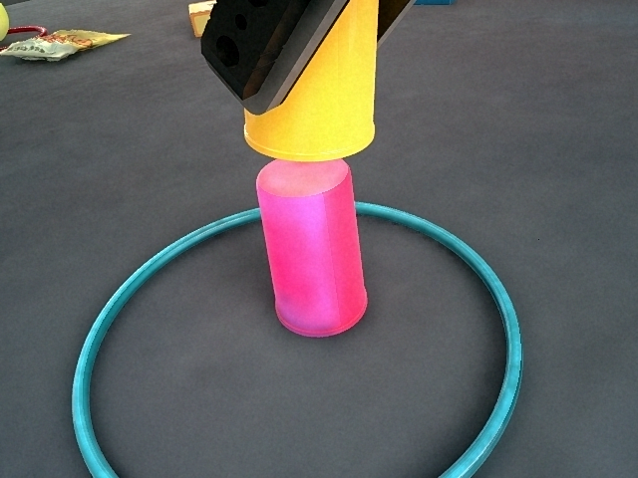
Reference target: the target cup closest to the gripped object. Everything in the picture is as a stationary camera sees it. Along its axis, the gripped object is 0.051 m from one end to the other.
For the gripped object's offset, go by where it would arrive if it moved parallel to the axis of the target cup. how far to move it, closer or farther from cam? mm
closer, 4 mm
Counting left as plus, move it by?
4 mm
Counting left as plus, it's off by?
-4 mm
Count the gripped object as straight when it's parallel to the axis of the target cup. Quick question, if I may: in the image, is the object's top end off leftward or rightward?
It is off 6° rightward.
